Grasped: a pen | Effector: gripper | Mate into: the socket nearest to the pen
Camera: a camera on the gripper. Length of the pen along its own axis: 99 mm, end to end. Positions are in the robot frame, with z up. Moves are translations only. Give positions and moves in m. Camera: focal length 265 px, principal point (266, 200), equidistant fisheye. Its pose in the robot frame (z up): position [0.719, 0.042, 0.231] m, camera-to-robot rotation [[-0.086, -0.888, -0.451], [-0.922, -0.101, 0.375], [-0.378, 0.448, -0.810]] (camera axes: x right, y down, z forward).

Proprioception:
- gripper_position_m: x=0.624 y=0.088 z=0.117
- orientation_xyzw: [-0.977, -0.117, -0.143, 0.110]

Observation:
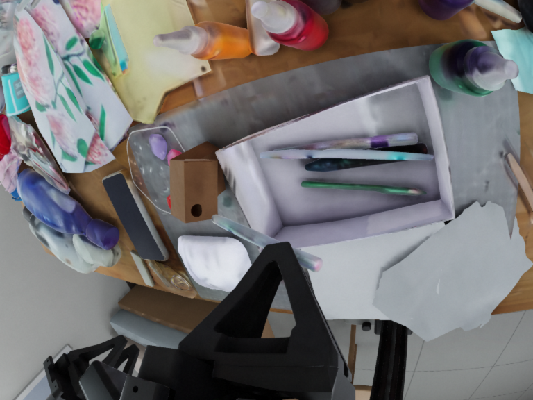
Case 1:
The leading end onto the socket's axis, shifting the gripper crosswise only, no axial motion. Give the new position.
x=0.626 y=0.089 z=0.119

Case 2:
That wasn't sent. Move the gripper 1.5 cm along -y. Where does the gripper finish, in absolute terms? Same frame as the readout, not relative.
x=0.624 y=0.073 z=0.117
